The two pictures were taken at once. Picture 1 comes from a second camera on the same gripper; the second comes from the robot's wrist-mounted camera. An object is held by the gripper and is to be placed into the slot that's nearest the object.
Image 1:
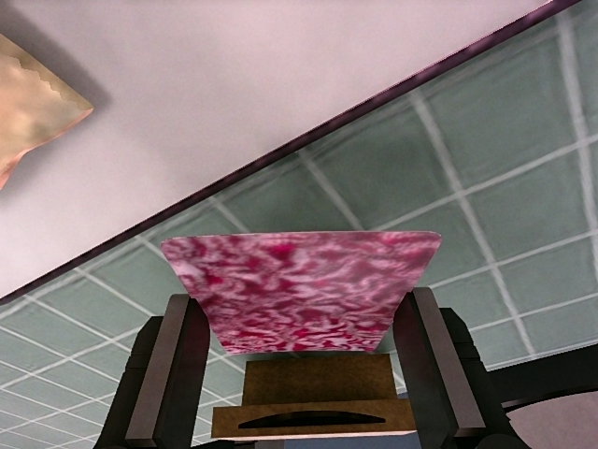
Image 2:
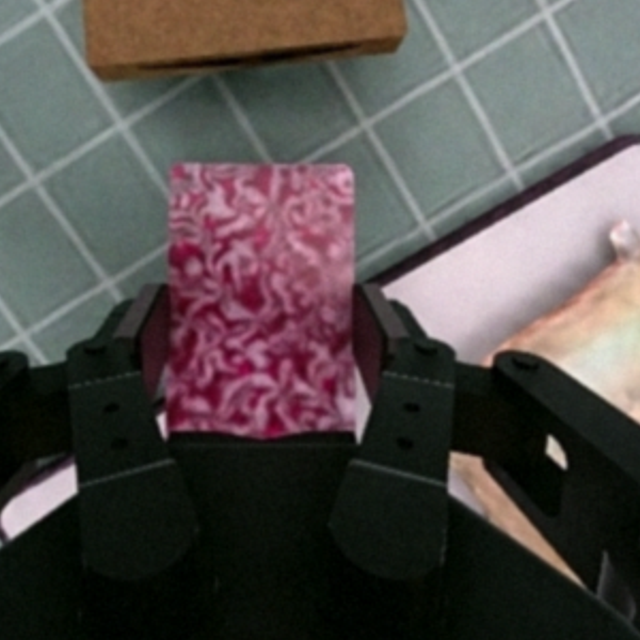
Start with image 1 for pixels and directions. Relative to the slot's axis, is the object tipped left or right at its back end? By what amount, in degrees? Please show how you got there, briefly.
Leading end at (301, 351)
50 mm back along its center line: (301, 303)
If it were straight, that would be at (281, 310)
The difference has a component of 20.1 px right
At about 3.63 px/mm, that's 20.1 / 3.63 = 5.5 mm
Its back end leans asin(5.5 / 50) = 6° that way, so its leading end points left
Answer: Right, 6°

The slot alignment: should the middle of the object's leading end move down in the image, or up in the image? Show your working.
Leading end at (301, 351), slot at (310, 418)
Gap along the axis ≈ 24.8 mm
Pushed straight in, it lands at (307, 363)
Its miss has a component of 54.1 px up in the image
Scale that way ≈ 2.54 px/mm
Offset = 54.1 / 2.54 = 21.3 mm
Answer: Down

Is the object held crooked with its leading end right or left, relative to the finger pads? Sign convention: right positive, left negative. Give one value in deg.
0

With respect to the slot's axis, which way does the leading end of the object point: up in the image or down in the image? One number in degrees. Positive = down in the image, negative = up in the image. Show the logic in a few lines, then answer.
Leading end at (301, 351)
50 mm back along its center line: (301, 303)
If it were straight, that would be at (281, 310)
The difference has a component of 6.9 px up in the image
At about 3.56 px/mm, that's 6.9 / 3.56 = 1.9 mm
Its back end leans asin(1.9 / 50) = 2° that way, so its leading end points down in the image
Answer: +2
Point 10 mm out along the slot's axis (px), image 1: (308, 416)
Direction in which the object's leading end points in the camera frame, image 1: [0.00, 0.55, 0.83]
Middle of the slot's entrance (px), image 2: (250, 59)
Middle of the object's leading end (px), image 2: (261, 163)
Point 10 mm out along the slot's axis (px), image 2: (254, 94)
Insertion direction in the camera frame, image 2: [-0.11, -0.99, 0.12]
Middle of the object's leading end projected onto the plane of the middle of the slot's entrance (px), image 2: (253, 86)
